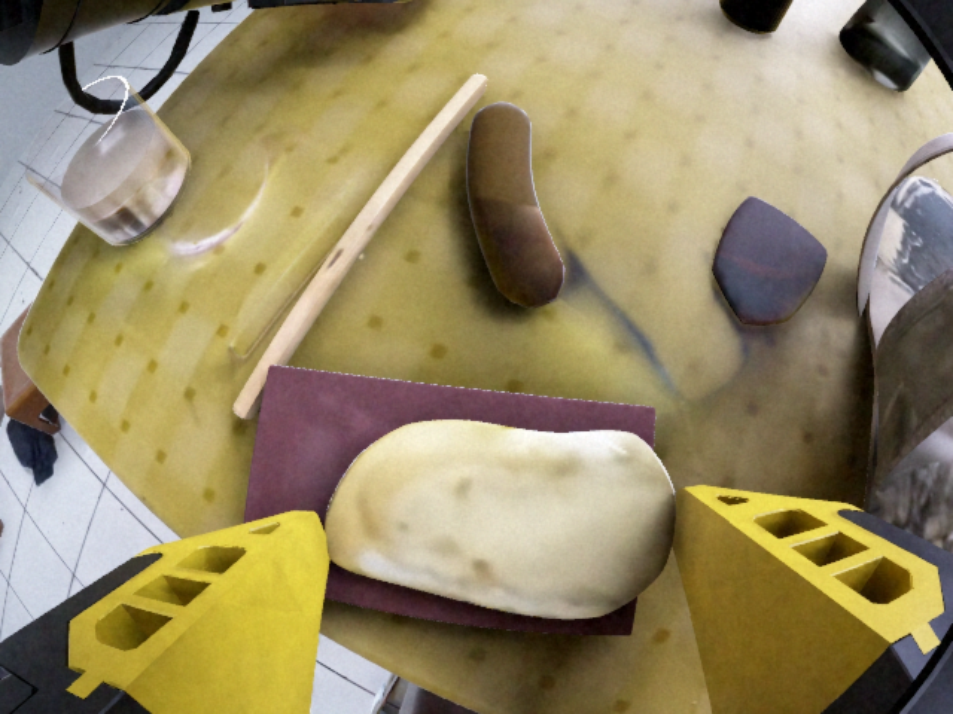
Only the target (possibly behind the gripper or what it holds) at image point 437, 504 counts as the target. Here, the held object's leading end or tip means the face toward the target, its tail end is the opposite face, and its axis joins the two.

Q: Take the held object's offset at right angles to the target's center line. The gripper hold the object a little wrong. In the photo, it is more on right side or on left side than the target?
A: Right side

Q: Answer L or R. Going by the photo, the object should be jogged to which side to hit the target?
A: L

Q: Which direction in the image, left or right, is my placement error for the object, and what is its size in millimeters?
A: Right, 14.4 mm

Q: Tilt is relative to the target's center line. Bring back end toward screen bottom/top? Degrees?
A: Toward screen top, 7.7°

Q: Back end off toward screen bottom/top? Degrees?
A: Toward screen bottom, 7.7°

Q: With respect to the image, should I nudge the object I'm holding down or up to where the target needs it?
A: up

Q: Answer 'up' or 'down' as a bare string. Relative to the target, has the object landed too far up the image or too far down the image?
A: down
